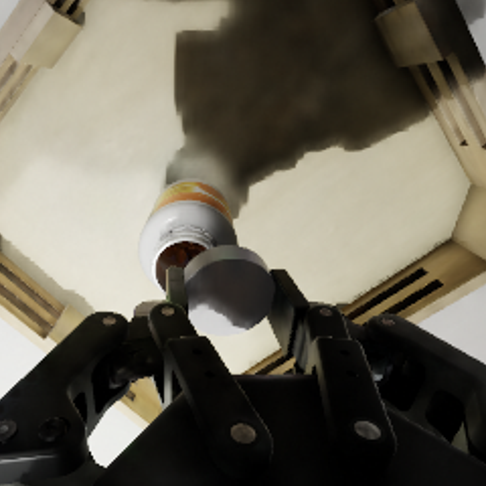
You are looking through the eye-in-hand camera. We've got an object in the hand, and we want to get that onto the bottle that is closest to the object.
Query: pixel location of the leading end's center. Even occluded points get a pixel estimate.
[224, 286]
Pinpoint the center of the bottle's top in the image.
[186, 271]
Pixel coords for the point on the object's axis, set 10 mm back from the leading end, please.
[227, 299]
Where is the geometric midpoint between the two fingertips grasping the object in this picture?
[224, 286]
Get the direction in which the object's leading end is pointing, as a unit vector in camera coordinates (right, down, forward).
[-0.04, -0.62, 0.78]
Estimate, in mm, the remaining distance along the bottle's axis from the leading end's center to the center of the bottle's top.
Unclear at this size: probably 14 to 34 mm. A closer look would settle it.
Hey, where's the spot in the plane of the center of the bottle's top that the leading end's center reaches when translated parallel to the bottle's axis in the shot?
[222, 266]
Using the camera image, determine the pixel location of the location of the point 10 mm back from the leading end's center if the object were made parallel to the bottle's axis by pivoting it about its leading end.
[225, 296]
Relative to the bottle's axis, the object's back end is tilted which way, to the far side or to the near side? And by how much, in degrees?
far side, 8.6 deg
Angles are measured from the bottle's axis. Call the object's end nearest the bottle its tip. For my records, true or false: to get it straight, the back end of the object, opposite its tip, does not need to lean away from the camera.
True
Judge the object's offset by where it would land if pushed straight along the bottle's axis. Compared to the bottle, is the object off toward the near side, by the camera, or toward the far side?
Toward the near side, 2.4 mm.
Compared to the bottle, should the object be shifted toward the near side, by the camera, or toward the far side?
Toward the far side, 2.4 mm.
